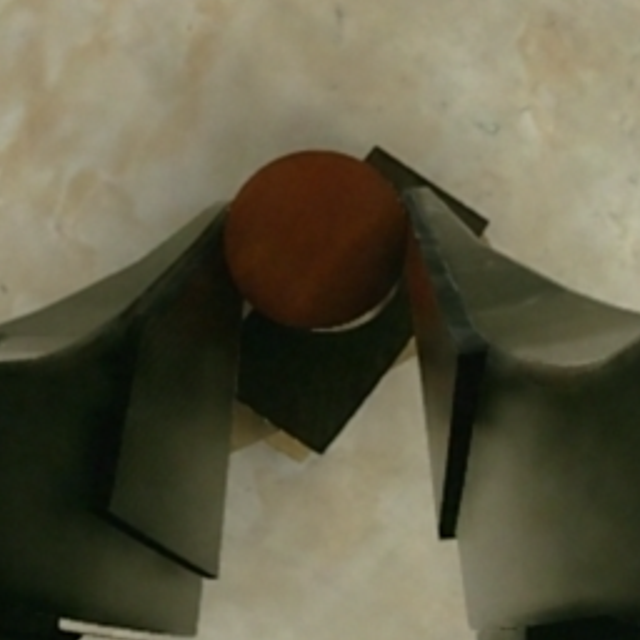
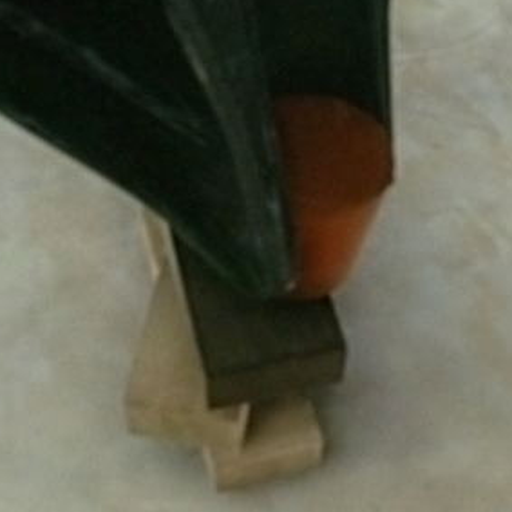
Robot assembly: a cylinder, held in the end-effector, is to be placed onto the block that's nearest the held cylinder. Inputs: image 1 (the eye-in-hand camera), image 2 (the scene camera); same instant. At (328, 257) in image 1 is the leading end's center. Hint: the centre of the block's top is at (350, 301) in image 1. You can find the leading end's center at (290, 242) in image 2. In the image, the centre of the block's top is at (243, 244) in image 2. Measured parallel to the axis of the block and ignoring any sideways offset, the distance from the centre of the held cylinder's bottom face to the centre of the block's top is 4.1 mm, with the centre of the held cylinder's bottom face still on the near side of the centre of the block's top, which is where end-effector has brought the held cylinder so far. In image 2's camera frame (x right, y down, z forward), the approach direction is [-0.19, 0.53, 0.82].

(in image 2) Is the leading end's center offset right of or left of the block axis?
right

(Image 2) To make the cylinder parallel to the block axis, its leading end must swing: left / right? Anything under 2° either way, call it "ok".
right

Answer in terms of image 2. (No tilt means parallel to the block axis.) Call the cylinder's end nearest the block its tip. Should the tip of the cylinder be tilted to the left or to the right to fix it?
The tip should be tilted to the right.

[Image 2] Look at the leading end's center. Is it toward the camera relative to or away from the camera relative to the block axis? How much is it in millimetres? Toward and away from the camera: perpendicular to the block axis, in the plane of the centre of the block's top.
2.1 mm toward

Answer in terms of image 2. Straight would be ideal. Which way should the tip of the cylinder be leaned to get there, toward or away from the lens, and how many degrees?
Away from the lens, 2.1°

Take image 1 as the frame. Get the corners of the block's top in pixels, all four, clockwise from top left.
(375, 141), (493, 220), (321, 458), (199, 373)

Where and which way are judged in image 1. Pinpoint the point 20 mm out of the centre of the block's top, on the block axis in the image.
(359, 306)

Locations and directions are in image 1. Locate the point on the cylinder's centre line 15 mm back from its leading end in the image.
(322, 248)

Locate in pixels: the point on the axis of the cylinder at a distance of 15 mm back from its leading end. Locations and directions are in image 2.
(305, 196)

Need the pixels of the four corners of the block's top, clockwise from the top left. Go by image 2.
(150, 153), (278, 132), (350, 348), (203, 379)

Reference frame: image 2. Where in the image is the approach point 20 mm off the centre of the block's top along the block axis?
(244, 184)

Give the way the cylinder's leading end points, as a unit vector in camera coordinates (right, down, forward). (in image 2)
[-0.34, 0.55, 0.76]

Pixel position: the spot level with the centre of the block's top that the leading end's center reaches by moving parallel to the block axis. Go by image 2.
(289, 254)

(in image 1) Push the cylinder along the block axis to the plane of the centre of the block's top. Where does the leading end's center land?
(327, 257)

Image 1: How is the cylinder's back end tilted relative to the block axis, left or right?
left

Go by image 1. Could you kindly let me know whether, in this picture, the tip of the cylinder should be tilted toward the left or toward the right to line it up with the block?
The tip should be tilted toward the left.
